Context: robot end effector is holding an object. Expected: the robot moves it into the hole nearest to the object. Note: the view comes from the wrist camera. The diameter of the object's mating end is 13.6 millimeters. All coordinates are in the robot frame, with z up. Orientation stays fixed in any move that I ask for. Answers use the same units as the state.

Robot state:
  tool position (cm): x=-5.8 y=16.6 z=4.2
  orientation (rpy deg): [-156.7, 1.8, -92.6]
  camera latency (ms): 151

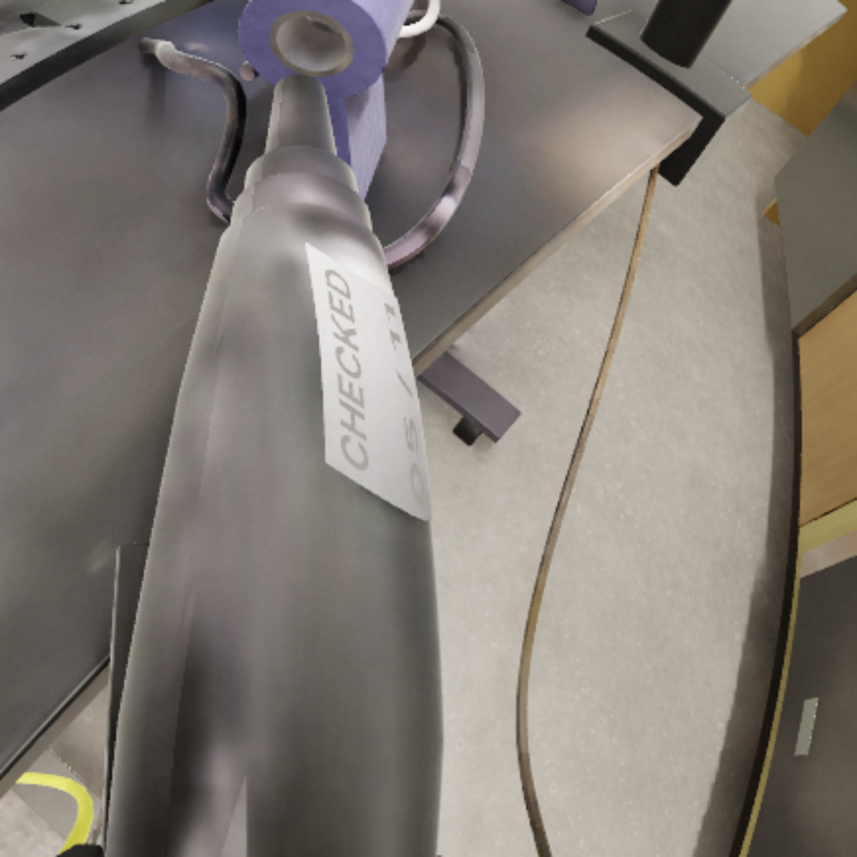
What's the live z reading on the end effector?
4.2
